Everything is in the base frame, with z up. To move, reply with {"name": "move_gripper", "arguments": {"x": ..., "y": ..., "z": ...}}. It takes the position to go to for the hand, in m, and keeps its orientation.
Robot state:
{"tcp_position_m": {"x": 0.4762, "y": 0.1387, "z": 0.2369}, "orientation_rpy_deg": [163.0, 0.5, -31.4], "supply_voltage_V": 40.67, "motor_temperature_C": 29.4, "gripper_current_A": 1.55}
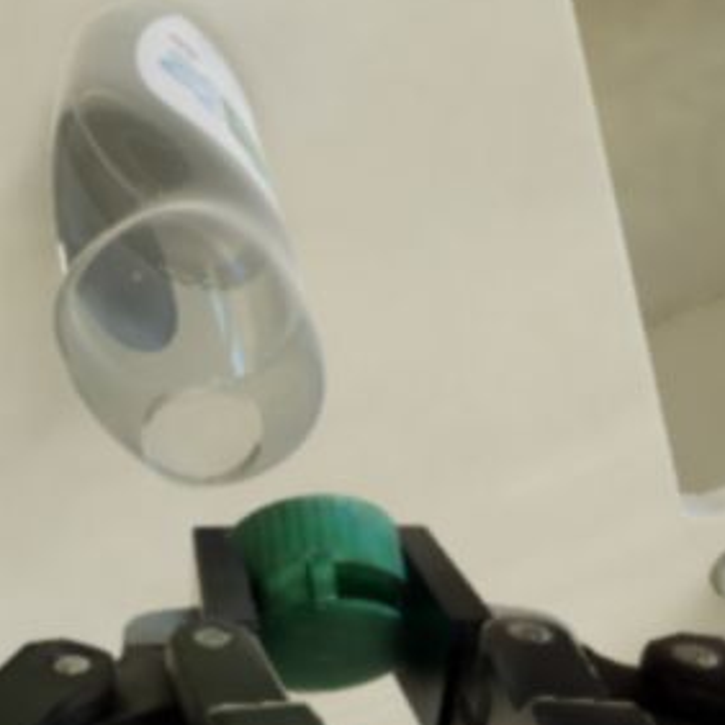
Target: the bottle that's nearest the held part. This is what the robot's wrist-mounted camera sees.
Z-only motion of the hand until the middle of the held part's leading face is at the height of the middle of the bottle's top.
{"name": "move_gripper", "arguments": {"x": 0.4762, "y": 0.1387, "z": 0.2008}}

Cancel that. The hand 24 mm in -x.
{"name": "move_gripper", "arguments": {"x": 0.4522, "y": 0.1387, "z": 0.2369}}
